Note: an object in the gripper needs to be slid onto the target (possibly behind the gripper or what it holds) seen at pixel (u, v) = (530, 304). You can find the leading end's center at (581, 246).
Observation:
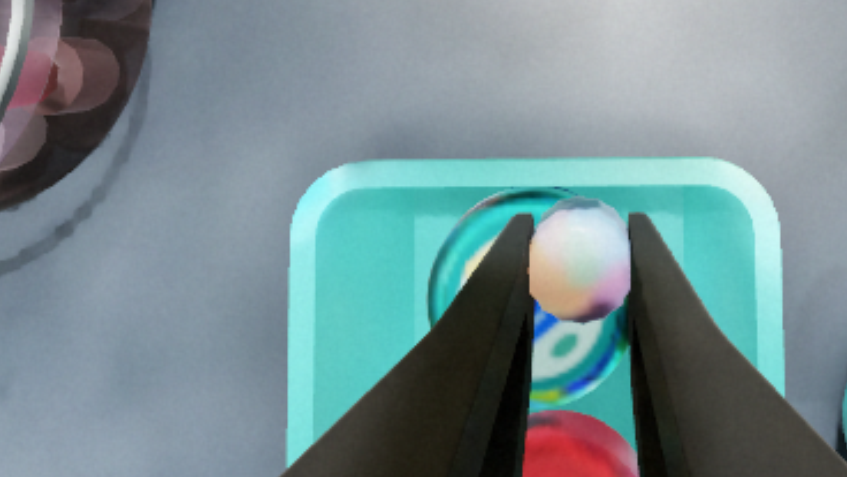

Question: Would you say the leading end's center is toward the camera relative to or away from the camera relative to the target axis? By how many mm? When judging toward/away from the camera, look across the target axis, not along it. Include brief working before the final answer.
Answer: Leading end at (581, 246), target at (530, 304)
Gap along the axis ≈ 0.4 mm
Pushed straight on, it lands at (581, 245)
Its miss has a component of 65.9 px toward the camera
Scale that way ≈ 6.08 px/mm
Offset = 65.9 / 6.08 = 10.8 mm
So: Toward, 10.8 mm
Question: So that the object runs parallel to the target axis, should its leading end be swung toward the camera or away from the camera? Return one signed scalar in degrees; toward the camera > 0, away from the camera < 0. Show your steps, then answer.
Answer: If it were straight, the object would be seen about 17° from end-on
It's seen about 17° from end-on
Its back end leans 17 - 17 = 0°
So: 0
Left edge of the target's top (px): (427, 289)
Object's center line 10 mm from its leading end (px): (579, 266)
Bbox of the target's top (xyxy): [427, 199, 634, 412]
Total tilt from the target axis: 1°
